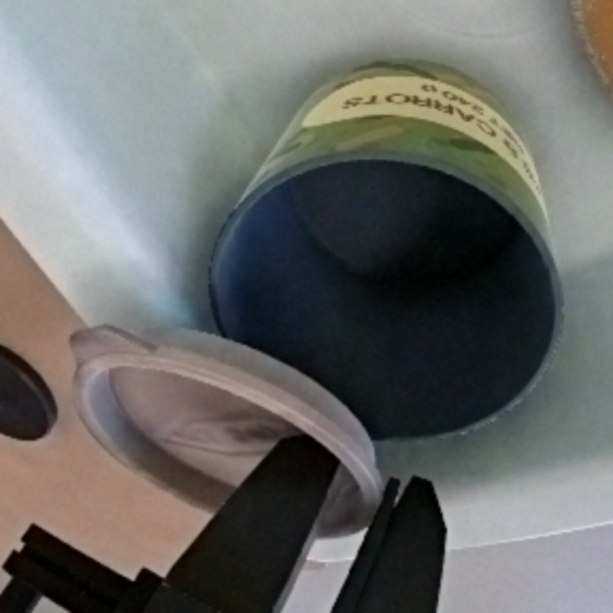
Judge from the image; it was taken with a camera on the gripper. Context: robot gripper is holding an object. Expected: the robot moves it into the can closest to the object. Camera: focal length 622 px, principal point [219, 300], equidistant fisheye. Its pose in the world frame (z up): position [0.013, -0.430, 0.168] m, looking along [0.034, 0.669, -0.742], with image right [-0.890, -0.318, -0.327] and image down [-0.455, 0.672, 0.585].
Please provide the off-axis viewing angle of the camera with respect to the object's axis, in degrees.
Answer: 64°
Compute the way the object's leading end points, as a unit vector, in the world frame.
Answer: [0.01, -0.22, -0.98]
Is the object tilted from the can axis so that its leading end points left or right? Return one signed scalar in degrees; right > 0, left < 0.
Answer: +2
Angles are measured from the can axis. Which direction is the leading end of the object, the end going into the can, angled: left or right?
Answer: right
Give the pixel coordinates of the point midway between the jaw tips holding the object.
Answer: [364, 480]
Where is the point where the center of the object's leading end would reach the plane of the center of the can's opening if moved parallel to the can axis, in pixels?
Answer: [246, 399]
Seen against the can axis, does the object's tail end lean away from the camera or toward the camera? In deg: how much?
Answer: away, 12°
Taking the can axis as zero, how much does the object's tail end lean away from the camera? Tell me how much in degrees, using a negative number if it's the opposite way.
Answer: +12
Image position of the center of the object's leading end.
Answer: [235, 424]
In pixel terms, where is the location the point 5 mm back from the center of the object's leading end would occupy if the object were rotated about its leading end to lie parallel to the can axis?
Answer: [227, 443]
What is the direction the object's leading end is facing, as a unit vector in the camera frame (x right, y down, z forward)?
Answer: [0.38, -0.72, 0.58]
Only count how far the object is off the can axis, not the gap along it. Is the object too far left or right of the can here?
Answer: left
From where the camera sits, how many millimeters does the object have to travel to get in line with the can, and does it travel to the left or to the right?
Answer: 19 mm, to the right
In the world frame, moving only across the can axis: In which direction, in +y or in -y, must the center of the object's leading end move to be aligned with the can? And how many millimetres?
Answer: -y, 34 mm
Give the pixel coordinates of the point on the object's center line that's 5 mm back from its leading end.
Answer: [225, 445]
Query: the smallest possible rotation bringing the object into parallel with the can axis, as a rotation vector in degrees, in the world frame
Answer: [13, 0, 0]
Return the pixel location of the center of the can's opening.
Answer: [380, 321]
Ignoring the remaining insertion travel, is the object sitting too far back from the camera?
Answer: Yes.
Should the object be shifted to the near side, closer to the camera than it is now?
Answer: Yes
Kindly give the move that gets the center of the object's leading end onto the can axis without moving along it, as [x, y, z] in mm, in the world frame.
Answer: [-12.9, -33.9, 0.0]
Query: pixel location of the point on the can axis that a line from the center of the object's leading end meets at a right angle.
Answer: [375, 348]
